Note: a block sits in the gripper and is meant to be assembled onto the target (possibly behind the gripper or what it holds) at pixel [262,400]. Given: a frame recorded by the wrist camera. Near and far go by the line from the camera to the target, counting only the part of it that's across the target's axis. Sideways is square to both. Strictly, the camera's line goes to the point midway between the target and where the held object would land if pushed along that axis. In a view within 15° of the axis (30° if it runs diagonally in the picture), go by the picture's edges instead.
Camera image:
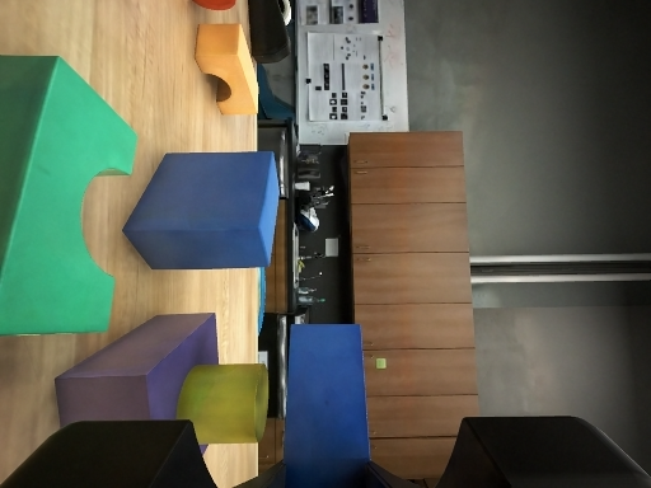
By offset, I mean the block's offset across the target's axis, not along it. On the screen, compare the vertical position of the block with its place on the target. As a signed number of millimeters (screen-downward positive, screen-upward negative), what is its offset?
+5.4 mm

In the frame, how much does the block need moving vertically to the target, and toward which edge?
5.4 mm, toward the top edge

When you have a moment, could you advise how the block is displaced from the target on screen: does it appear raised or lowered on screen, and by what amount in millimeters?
Lowered, 5.4 mm
